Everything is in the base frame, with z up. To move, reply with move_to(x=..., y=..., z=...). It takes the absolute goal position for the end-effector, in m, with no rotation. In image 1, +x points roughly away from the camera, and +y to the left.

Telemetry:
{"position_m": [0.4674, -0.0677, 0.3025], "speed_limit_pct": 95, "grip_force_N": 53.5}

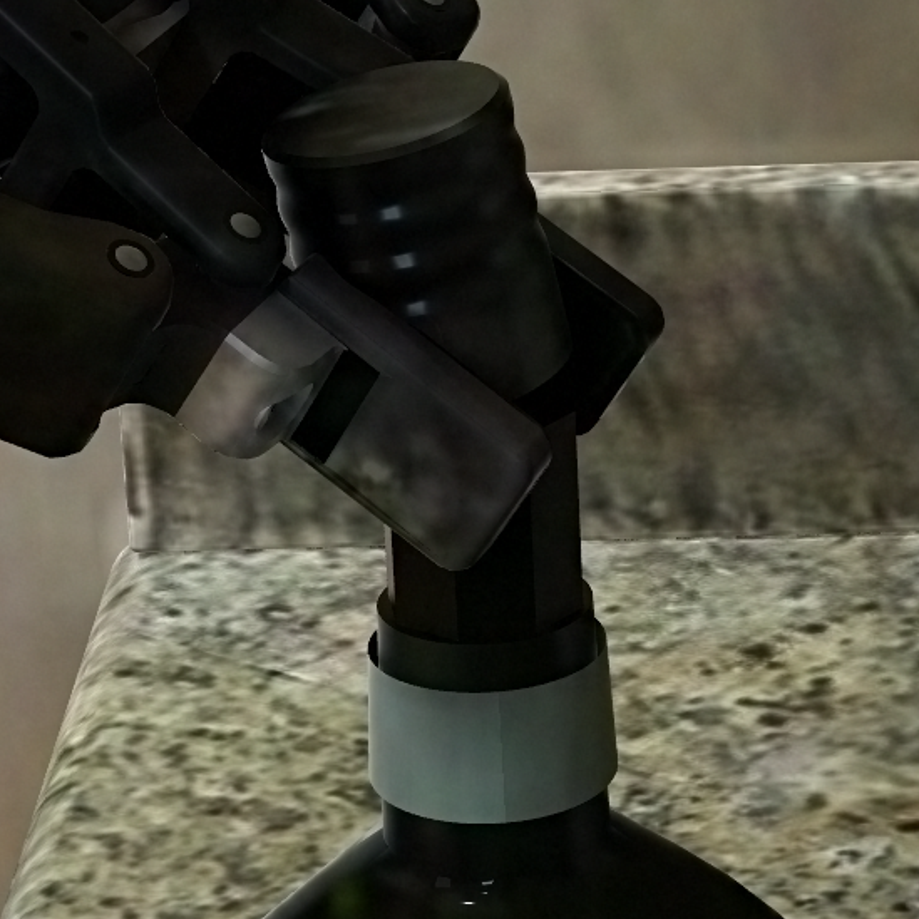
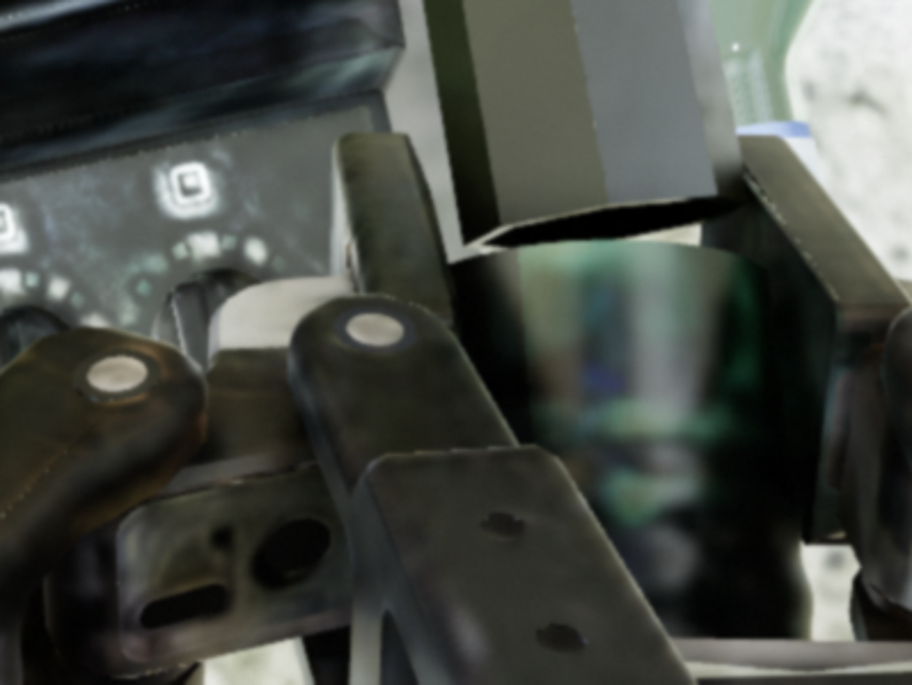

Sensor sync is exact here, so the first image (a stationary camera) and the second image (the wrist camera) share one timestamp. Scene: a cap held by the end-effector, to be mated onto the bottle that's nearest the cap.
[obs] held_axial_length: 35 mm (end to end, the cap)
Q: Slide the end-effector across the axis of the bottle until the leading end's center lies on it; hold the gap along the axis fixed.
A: move_to(x=0.4697, y=-0.0701, z=0.3025)
